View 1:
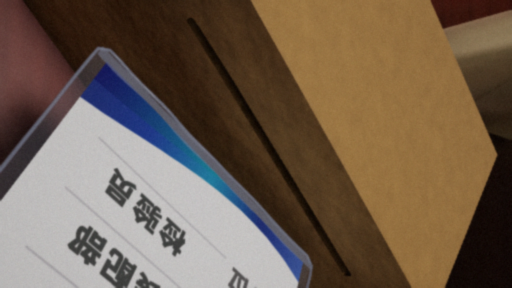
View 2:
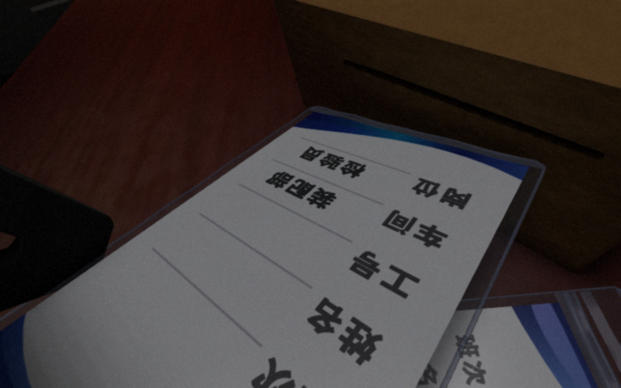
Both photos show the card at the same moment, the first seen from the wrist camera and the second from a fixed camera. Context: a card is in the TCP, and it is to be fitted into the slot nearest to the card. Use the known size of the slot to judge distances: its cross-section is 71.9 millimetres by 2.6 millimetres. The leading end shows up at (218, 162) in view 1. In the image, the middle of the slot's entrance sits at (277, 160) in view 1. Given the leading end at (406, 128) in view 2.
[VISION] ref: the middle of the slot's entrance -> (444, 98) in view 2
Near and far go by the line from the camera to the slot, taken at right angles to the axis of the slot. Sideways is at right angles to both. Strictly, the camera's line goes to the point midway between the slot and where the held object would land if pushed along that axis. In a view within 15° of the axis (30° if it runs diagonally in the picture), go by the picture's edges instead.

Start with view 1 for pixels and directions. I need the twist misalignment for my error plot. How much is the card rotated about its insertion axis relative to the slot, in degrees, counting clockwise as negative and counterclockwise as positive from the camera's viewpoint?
6°
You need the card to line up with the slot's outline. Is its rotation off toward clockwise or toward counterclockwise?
It's off toward counterclockwise.
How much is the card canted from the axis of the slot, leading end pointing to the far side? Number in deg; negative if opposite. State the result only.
+9
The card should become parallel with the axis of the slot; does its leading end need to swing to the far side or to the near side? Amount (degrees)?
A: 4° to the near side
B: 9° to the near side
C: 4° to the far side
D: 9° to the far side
B
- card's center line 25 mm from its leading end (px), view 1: (180, 251)
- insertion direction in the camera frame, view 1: [0.49, -0.61, 0.63]
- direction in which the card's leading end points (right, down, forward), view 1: [0.24, -0.64, 0.73]
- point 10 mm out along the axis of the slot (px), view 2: (422, 121)
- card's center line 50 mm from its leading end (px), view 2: (293, 239)
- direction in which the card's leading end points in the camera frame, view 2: [0.63, -0.57, 0.52]
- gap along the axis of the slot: 7.3 mm
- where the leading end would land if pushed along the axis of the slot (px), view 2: (421, 113)
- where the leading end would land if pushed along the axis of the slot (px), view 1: (236, 142)
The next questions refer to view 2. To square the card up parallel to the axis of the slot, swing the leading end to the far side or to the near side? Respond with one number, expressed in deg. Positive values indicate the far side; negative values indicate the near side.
-16
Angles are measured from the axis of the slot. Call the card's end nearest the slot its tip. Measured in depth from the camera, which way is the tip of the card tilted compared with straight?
Away from the camera
